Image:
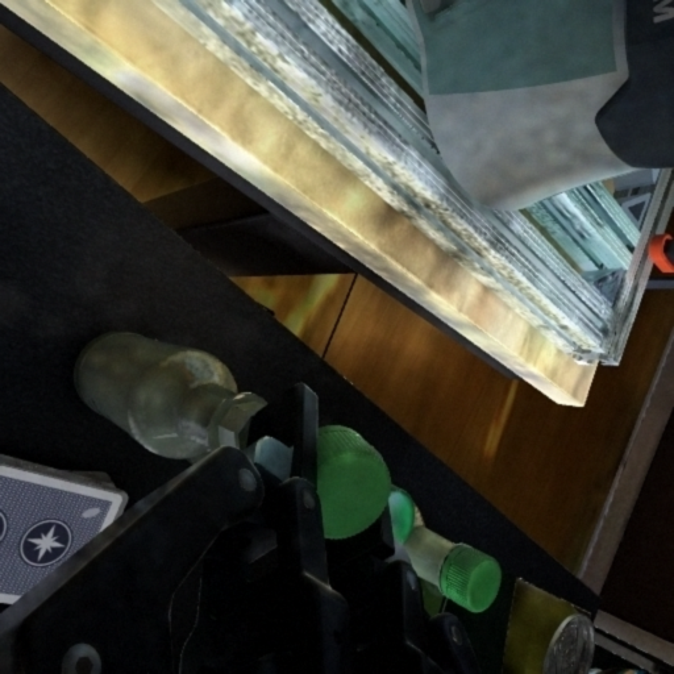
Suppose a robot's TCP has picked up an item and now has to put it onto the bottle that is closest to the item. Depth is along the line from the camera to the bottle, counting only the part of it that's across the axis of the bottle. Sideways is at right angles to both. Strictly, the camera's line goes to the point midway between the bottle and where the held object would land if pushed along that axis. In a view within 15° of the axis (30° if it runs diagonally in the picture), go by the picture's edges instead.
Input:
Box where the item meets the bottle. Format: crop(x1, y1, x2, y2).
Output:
crop(180, 340, 430, 590)
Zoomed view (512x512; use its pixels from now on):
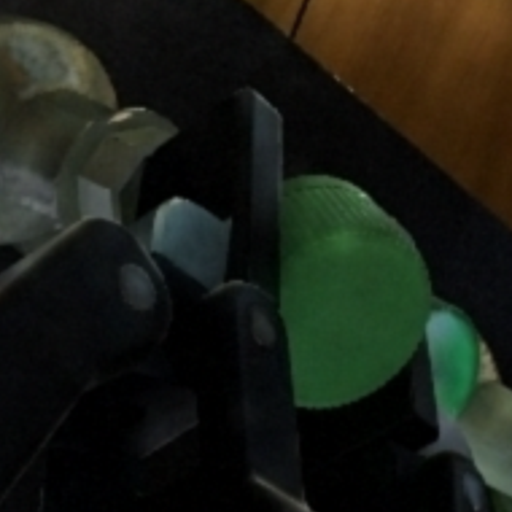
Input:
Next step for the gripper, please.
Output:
Tilt the item's rear end 16° toward the top of the picture and 8° further from the camera, pivoting on its leading end. Then push it straight on.
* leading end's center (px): (299, 262)
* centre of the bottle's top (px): (166, 202)
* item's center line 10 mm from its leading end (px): (326, 299)
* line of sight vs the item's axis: 36°
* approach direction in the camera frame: [-0.60, -0.09, 0.80]
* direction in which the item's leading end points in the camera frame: [-0.37, -0.28, 0.89]
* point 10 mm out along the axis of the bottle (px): (198, 217)
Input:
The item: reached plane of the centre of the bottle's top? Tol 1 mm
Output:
no
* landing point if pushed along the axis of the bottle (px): (166, 202)
